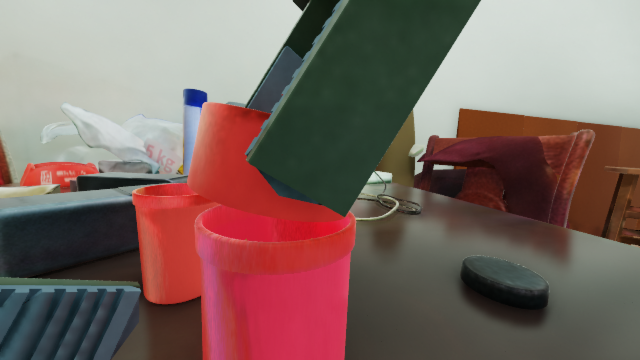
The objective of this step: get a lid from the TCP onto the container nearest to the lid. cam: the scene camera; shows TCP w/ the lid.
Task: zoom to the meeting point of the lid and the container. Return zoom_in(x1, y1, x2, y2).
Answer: zoom_in(120, 0, 420, 300)
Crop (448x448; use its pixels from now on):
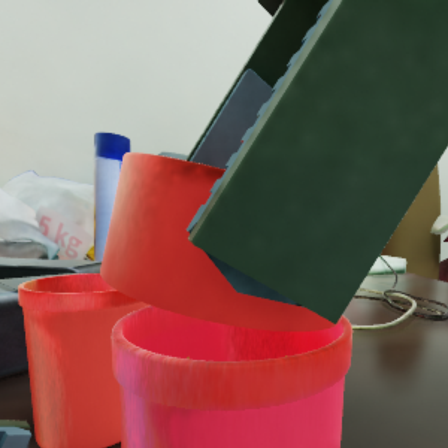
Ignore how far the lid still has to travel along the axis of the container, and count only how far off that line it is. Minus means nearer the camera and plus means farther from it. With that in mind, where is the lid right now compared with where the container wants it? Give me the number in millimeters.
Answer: +5 mm
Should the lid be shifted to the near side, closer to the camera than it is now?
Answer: Yes
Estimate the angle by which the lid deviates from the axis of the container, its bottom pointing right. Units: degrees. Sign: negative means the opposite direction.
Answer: -11
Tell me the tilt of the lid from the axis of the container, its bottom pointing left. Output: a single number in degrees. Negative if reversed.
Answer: +11
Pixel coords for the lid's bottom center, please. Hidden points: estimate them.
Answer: (230, 288)
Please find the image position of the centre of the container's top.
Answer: (239, 318)
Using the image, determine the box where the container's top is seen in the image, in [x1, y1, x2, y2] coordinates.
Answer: [111, 294, 351, 364]
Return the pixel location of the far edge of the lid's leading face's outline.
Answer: (232, 269)
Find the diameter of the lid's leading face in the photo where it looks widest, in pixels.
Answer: 245 px
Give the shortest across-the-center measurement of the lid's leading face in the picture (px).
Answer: 55 px
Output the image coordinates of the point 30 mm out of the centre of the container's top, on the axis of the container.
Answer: (242, 173)
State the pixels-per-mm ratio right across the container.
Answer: 4.8
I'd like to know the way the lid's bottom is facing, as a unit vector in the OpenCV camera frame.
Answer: [-0.24, 0.96, 0.12]
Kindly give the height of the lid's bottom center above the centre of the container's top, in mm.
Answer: 5 mm
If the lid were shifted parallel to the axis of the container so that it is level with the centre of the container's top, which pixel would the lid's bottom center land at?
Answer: (229, 311)
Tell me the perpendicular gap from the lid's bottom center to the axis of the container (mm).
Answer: 6 mm
